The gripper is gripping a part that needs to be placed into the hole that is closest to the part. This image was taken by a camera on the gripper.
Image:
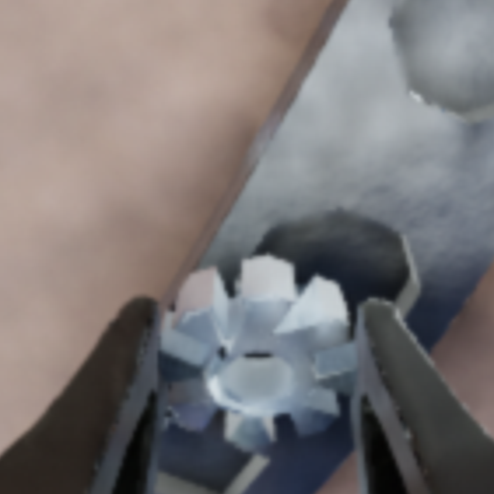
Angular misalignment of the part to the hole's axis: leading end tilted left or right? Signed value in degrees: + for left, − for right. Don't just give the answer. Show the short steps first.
Leading end at (257, 334)
10 mm back along its center line: (258, 370)
If it were straight, that would be at (258, 368)
The difference has a component of 0.7 px left
At about 6.58 px/mm, that's 0.7 / 6.58 = 0.1 mm
Its tail end leans asin(0.1 / 10) = 1° that way, so its leading end points right
=> -1
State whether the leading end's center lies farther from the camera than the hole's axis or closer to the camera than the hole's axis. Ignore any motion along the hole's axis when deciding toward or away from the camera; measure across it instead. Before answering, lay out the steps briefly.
Leading end at (257, 334), hole at (329, 291)
Gap along the axis ≈ 9.5 mm
Pushed straight in, it lands at (256, 307)
Its miss has a component of 6.3 px farther from the camera
Scale that way ≈ 4.57 px/mm
Offset = 6.3 / 4.57 = 1.4 mm
=> farther
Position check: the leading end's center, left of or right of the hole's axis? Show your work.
Leading end at (257, 334), hole at (329, 291)
Gap along the axis ≈ 9.5 mm
Pushed straight in, it lands at (256, 307)
Its miss has a component of 74.3 px left
Scale that way ≈ 5.61 px/mm
Offset = 74.3 / 5.61 = 13.2 mm
=> left
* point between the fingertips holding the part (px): (258, 326)
